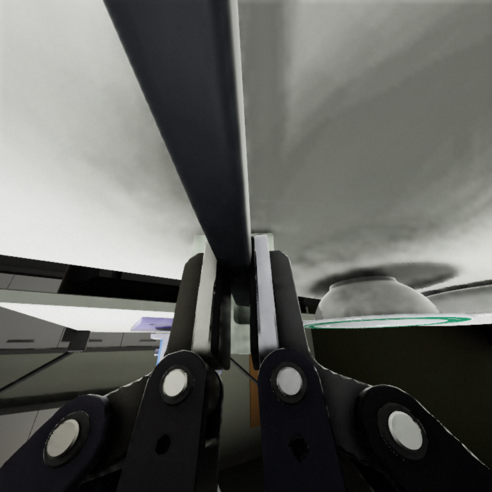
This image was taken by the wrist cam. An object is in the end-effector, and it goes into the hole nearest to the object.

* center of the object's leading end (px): (244, 298)
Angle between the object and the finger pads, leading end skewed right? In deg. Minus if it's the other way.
0.2
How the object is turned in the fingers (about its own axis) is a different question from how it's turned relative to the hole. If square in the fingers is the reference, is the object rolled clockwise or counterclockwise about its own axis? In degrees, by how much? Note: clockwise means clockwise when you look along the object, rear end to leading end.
8.0 degrees clockwise
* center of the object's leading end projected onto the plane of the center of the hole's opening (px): (246, 301)
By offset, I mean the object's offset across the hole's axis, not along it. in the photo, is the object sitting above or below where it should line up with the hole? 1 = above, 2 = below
1
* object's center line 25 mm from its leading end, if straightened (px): (238, 285)
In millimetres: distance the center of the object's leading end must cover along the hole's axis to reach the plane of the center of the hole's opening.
Can't tell exactly when looking along the axis: roughly 7 to 19 mm. A side view would settle it.
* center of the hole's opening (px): (246, 311)
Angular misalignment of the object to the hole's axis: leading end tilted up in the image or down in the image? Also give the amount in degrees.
5.4 degrees down
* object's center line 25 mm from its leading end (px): (240, 279)
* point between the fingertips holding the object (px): (238, 253)
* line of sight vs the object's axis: 17.0 degrees
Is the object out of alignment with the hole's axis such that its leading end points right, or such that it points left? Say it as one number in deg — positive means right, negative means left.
-1.2
